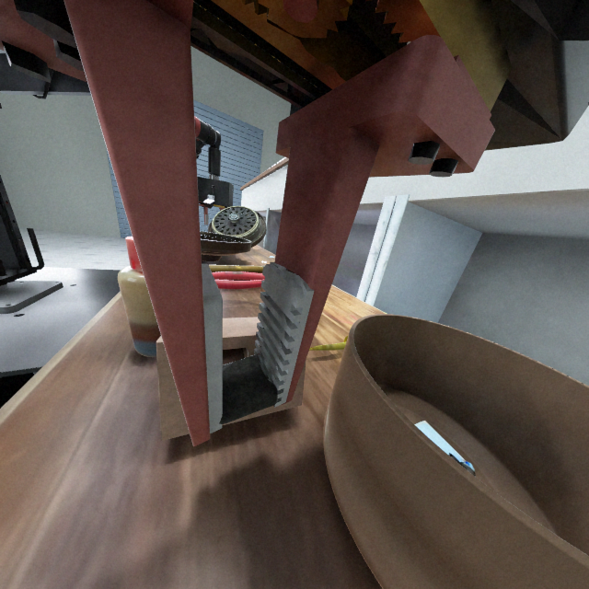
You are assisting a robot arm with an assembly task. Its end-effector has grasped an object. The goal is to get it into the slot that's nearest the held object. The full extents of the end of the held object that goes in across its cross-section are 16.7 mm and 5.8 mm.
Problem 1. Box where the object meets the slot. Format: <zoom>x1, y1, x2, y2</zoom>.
<zoom>170, 300, 300, 430</zoom>
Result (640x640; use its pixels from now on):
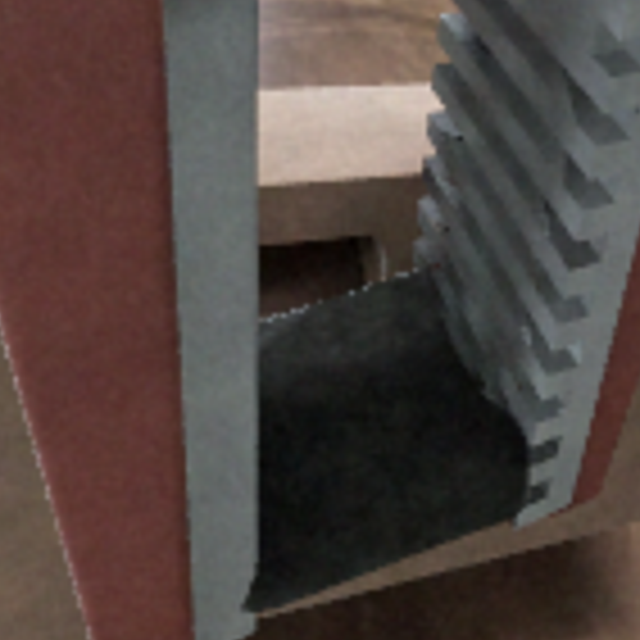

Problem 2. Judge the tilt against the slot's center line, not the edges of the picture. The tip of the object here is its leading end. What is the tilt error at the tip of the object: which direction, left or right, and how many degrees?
Left, 6°

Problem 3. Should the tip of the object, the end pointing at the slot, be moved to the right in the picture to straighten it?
Yes

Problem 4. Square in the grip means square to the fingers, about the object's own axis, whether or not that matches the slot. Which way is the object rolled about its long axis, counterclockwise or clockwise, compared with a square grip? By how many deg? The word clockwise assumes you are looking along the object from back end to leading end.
1 degree counterclockwise

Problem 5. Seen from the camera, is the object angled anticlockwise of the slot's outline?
Yes

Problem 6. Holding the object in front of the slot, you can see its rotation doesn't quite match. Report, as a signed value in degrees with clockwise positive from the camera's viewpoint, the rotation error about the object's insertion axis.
-4 degrees

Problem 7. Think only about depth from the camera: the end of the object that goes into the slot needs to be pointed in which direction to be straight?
Away from the camera

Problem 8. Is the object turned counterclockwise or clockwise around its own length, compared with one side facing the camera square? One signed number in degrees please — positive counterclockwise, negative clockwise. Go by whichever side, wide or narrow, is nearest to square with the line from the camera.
-11

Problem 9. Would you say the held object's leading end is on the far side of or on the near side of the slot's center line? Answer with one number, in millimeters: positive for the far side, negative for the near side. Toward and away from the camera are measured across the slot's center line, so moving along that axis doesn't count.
-2.2

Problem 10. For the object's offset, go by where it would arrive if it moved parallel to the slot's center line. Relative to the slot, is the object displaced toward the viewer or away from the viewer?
Toward the viewer
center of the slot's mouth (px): [284, 277]
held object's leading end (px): [323, 314]
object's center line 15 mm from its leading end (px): [367, 460]
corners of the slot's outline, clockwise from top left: [172, 254], [388, 232], [385, 298], [172, 326]
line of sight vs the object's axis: 37 degrees
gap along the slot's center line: 10.8 mm
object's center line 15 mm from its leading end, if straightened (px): [341, 448]
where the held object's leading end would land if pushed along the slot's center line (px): [315, 248]
